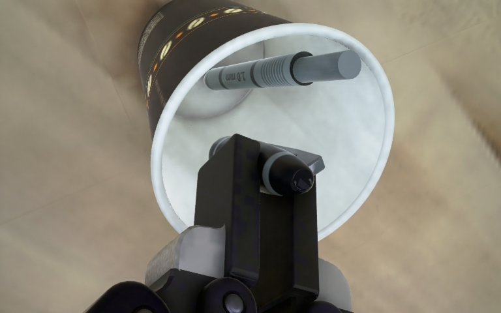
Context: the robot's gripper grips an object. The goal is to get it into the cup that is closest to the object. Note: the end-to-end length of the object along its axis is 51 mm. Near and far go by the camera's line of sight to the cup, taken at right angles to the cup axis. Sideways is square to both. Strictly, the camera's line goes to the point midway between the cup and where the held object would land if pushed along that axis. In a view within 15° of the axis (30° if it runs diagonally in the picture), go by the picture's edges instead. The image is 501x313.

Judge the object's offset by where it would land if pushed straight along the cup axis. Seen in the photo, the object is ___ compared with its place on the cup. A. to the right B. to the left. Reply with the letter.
B

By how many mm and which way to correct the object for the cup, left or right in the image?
14.3 mm right

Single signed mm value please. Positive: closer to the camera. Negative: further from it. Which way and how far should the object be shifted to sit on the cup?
-19.3

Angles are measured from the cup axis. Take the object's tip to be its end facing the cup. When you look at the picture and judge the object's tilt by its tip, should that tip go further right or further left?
The tip should go further right.

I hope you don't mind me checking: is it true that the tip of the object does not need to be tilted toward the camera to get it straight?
No
